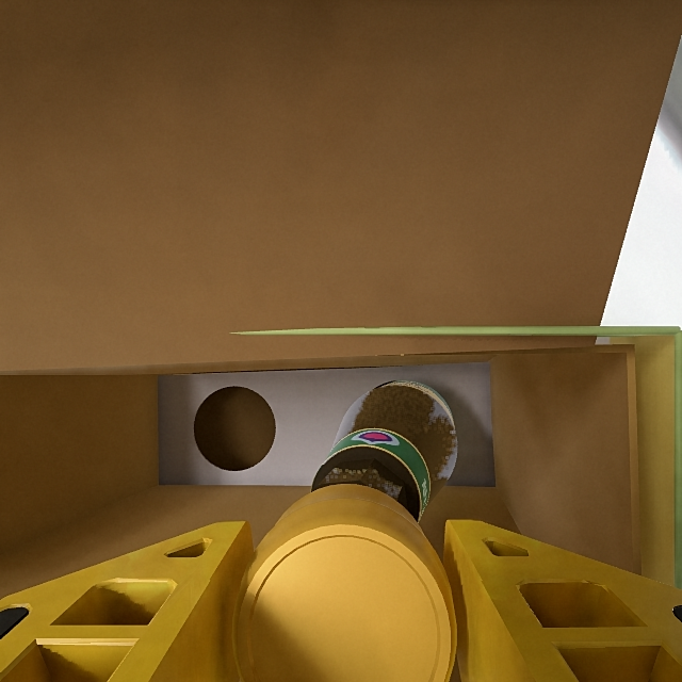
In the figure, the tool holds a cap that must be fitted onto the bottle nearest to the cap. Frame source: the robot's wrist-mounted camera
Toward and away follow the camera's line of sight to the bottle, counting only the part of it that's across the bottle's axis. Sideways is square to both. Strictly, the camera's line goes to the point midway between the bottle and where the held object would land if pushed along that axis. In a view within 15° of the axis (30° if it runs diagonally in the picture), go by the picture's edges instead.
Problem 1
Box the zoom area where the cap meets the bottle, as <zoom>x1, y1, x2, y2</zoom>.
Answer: <zoom>200, 352, 530, 682</zoom>
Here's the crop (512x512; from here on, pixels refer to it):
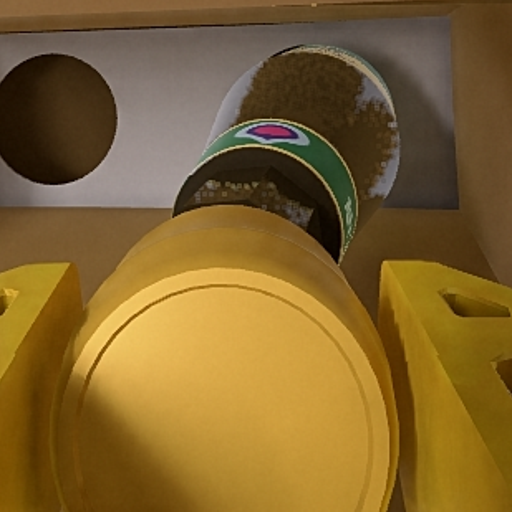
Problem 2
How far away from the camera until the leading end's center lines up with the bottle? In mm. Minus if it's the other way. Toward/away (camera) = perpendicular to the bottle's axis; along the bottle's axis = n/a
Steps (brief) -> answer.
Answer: Leading end at (228, 337), bottle at (226, 283)
Gap along the axis ≈ 25.3 mm
Pushed straight on, it lands at (257, 276)
Its miss has a component of 22.2 px towards the camera
Scale that way ≈ 6.09 px/mm
Offset = 22.2 / 6.09 = 3.6 mm
So: +3.6
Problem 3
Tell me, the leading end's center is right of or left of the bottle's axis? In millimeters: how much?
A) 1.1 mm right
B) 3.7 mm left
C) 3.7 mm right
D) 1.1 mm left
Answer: C
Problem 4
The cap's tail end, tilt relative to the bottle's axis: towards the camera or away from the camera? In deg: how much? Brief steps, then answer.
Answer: If it were straight, the cap would be seen about 24° from end-on
It's seen about 14° from end-on
Its tail end leans 24 - 14 = 10° towards the camera, so its leading end points away from the camera
So: 10° towards
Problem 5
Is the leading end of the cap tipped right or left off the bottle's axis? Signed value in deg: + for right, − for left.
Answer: -5
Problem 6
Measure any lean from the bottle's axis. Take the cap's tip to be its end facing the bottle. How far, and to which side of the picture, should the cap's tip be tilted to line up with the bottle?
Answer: 5° to the right
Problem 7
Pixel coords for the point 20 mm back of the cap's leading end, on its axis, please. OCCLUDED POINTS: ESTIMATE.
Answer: (225, 388)
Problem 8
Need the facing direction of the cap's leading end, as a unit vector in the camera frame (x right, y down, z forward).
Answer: [0.03, 0.16, 0.99]
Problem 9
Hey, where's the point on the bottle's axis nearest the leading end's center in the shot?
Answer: (191, 346)
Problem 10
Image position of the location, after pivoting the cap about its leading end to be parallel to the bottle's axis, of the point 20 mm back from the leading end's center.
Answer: (194, 410)
